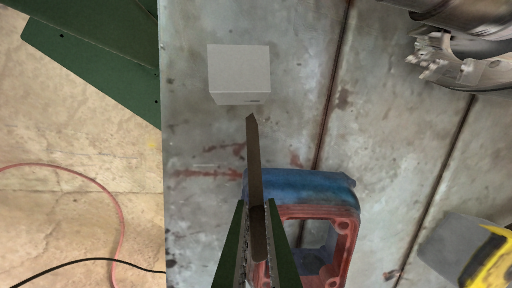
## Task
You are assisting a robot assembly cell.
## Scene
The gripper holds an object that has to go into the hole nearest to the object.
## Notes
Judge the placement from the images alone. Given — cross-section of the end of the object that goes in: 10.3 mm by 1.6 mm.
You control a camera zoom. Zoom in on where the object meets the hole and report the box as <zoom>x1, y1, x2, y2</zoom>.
<zoom>200, 90, 300, 190</zoom>
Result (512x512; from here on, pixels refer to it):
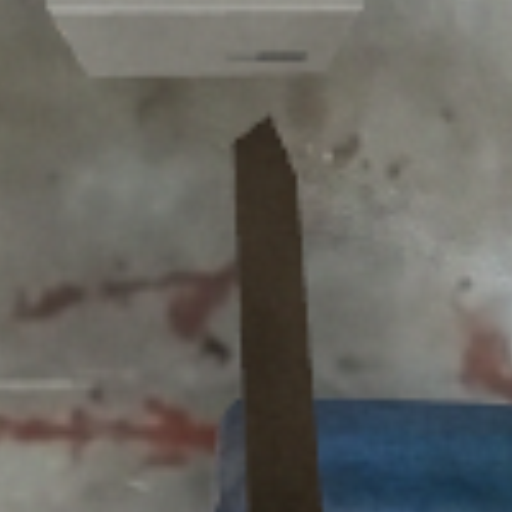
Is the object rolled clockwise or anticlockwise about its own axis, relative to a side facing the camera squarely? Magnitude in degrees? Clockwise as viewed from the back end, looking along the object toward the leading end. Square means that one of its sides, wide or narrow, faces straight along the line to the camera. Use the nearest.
Can't tell exactly from this view: probably between 48° clockwise and 10° clockwise. A closer look or another angle would help.
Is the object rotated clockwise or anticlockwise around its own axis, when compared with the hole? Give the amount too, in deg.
Can't tell exactly from this view: probably between 49° clockwise and 11° clockwise. I'd look again from closer, or from another side.
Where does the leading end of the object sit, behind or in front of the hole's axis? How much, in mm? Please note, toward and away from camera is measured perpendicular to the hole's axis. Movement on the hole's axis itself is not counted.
Hard to tell from this view: somewhere between 7.0 mm in front and 6.0 mm behind. A closer look or another angle would help.
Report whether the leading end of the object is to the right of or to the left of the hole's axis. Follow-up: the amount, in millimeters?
Left, 0.5 mm
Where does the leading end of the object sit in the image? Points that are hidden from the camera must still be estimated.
x=263, y=115
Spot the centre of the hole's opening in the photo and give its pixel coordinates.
x=264, y=57
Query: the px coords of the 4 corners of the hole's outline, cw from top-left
x=223, y=54, x=307, y=53, x=304, y=60, x=223, y=61
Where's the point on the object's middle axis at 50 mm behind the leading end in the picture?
x=281, y=427
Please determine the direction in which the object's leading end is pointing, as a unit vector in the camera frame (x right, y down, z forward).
[-0.06, -1.00, -0.02]
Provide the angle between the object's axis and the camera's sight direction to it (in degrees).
80°
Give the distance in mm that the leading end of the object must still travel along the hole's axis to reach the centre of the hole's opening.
8.2 mm
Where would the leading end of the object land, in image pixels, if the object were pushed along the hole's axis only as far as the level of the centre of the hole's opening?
x=261, y=63
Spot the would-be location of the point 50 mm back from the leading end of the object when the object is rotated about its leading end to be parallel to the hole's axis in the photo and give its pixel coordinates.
x=275, y=429
